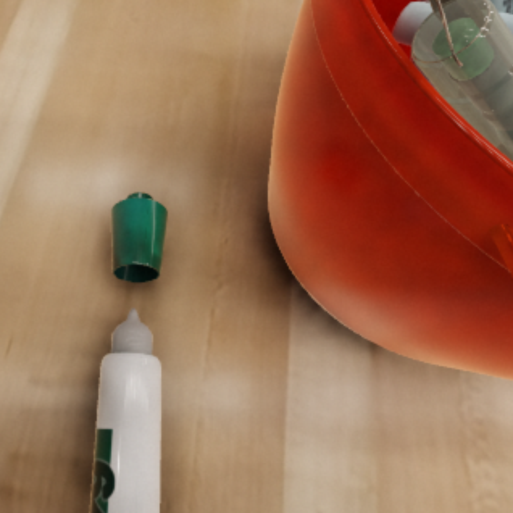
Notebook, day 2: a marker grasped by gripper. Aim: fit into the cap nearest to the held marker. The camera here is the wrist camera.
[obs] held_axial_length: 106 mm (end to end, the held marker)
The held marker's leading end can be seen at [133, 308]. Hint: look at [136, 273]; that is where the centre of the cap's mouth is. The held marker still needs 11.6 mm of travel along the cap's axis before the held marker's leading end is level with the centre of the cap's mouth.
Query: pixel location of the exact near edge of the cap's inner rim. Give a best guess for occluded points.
[136, 264]

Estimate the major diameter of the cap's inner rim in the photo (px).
44 px

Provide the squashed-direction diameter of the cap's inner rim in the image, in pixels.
17 px

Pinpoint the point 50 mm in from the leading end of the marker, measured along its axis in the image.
[125, 494]

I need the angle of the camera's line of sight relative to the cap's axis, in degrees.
67°

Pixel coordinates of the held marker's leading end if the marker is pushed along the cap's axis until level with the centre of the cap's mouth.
[135, 273]
